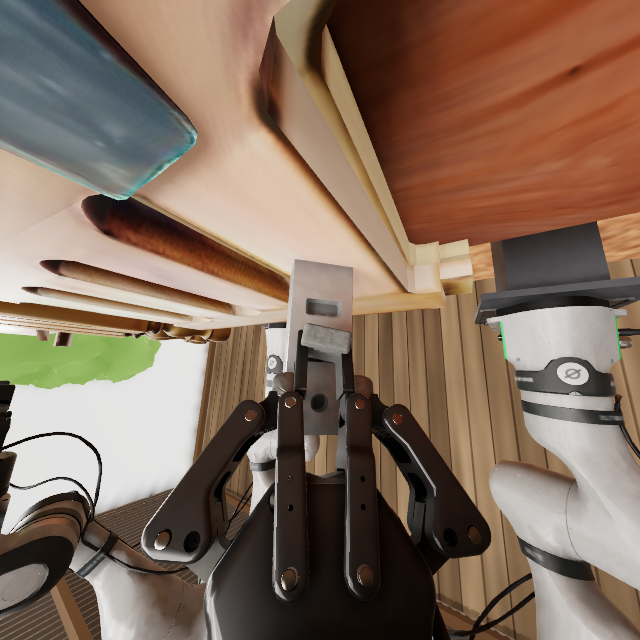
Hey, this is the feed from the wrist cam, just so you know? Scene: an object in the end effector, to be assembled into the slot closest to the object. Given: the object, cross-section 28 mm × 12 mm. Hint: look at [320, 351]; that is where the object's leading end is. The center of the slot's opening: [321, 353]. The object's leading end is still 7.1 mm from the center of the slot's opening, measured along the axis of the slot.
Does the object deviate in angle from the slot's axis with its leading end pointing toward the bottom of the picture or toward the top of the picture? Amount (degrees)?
8 degrees down
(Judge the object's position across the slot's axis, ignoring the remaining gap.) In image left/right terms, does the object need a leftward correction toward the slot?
No
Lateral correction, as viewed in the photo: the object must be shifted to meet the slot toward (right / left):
Right
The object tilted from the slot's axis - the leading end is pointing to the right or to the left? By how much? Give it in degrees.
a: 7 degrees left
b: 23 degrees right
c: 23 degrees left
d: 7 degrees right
d
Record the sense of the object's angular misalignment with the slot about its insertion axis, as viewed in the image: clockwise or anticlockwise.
clockwise
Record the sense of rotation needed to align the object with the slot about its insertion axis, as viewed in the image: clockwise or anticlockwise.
anticlockwise
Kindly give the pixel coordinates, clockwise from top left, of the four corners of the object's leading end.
[304, 340], [339, 347], [337, 363], [300, 355]
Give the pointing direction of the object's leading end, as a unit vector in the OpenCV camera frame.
[-0.09, 0.34, 0.94]
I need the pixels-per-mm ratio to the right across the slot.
1.3
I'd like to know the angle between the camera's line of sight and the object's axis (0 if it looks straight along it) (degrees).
13
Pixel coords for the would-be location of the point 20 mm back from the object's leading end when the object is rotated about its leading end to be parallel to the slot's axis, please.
[327, 350]
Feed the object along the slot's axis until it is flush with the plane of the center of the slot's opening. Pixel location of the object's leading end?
[318, 352]
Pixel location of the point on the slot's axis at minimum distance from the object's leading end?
[324, 352]
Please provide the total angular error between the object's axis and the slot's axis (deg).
11
